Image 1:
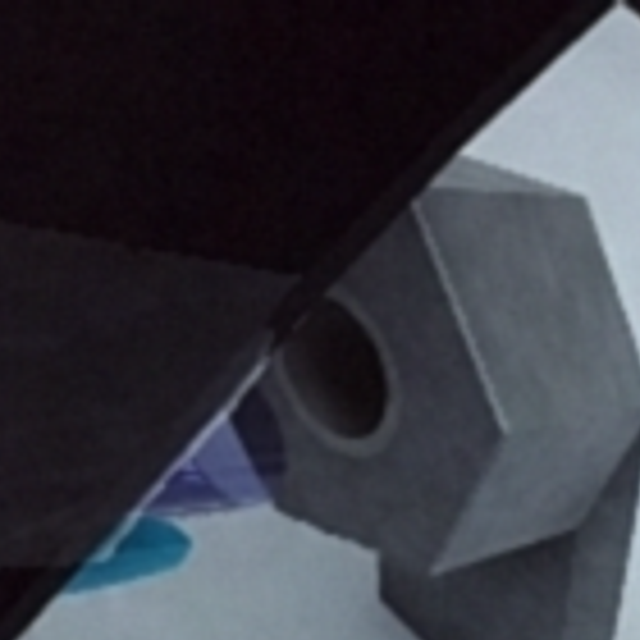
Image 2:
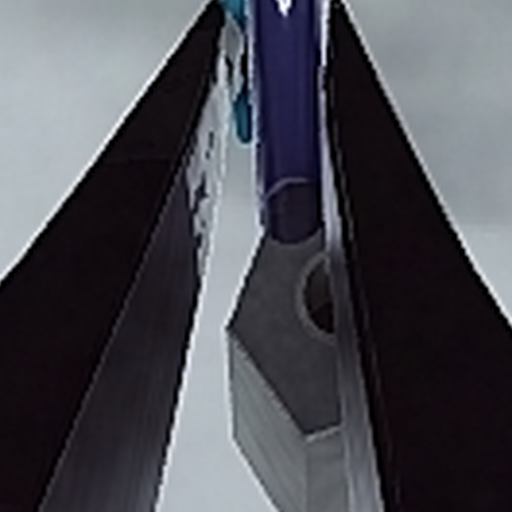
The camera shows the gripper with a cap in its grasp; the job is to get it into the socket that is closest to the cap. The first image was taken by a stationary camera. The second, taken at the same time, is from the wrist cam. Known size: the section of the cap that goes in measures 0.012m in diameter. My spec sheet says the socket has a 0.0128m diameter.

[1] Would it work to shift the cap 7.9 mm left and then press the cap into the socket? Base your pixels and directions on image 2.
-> No. That move goes the wrong way. Swing the cap's tail end 4 degrees farther from the camera, pivoting on its leading end. Move the cap 7.9 mm right. Then guide it straight in.
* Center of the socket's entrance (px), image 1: x=333, y=368
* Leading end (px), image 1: x=228, y=433
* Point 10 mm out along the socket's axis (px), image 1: x=249, y=377
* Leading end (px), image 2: x=292, y=207
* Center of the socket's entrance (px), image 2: x=339, y=292
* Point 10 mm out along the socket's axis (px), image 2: x=338, y=249
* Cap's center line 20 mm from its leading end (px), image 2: x=289, y=118
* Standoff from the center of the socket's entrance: 20.0 mm
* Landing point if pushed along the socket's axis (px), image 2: x=295, y=297
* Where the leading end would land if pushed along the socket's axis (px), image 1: x=399, y=407
